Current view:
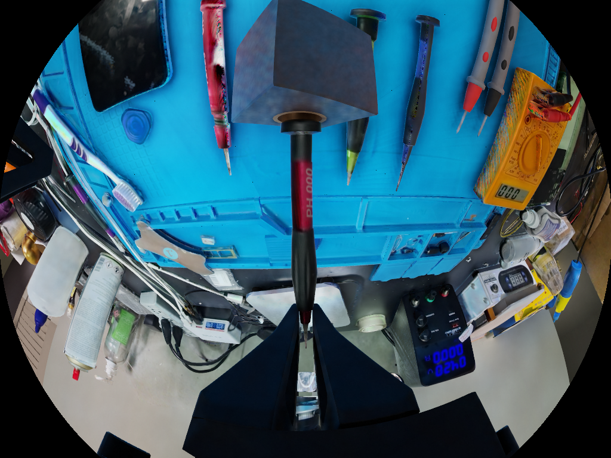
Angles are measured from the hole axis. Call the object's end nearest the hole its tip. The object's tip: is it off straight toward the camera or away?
Toward, by 9°.
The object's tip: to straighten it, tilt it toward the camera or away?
Away, by 9°.
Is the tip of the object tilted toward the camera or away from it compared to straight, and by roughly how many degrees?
Toward the camera, 9°
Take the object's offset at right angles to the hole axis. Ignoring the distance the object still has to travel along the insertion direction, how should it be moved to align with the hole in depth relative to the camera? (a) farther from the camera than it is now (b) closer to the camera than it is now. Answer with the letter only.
a
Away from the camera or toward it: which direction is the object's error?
Toward the camera.
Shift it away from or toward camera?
Away
